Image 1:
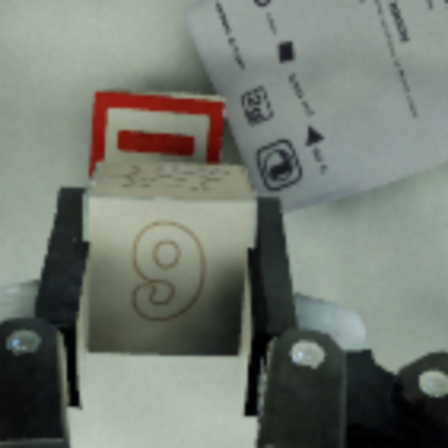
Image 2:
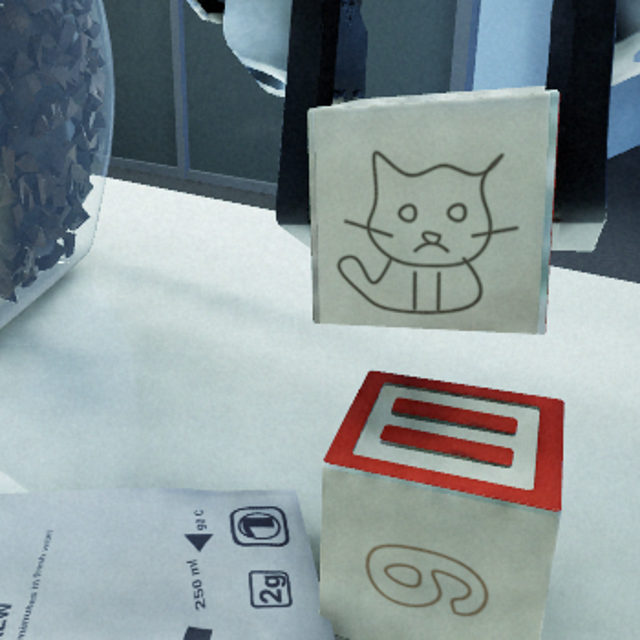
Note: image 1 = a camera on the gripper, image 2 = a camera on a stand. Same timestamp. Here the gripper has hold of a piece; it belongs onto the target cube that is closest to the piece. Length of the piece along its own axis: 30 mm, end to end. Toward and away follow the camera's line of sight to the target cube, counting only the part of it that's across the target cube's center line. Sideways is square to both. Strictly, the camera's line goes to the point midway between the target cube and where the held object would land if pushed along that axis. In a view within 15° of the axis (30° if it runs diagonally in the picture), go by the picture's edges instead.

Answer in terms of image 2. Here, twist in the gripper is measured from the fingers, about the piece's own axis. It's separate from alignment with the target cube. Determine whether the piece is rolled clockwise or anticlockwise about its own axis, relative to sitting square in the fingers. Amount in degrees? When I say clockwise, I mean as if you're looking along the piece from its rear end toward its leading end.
Anticlockwise, 1°
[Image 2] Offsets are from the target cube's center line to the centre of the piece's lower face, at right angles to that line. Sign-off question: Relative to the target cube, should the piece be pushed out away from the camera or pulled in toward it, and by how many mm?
In toward the camera, 13 mm
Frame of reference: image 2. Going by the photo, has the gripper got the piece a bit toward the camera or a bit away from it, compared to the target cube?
A bit away from the camera, 13 mm.
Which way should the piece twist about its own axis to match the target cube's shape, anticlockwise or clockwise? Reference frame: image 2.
Clockwise
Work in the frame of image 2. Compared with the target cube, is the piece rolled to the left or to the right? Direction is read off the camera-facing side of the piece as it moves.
Right
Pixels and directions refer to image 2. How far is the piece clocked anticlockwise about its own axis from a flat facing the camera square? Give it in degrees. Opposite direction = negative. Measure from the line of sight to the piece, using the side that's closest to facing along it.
-5
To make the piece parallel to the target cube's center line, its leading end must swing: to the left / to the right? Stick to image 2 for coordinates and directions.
Left
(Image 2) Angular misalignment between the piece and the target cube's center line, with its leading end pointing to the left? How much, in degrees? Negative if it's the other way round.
-4
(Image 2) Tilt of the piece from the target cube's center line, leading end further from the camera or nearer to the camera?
Nearer
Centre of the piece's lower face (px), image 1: [168, 232]
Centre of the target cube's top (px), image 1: [154, 162]
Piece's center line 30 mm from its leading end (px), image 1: [168, 279]
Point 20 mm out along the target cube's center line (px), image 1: [146, 173]
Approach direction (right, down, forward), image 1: [0.01, -0.04, 1.00]
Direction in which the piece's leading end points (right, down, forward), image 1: [-0.05, -0.13, 0.99]
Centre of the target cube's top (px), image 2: [449, 427]
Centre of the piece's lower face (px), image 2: [433, 300]
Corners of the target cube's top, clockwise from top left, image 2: [368, 367], [566, 397], [563, 510], [319, 460]
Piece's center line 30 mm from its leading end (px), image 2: [436, 96]
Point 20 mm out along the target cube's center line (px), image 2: [462, 296]
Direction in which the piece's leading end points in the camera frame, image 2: [0.08, 0.96, 0.27]
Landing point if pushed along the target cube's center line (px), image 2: [427, 382]
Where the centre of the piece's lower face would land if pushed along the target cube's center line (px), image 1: [172, 220]
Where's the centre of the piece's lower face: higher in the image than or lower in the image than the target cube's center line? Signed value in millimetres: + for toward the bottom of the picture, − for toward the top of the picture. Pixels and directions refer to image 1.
+13
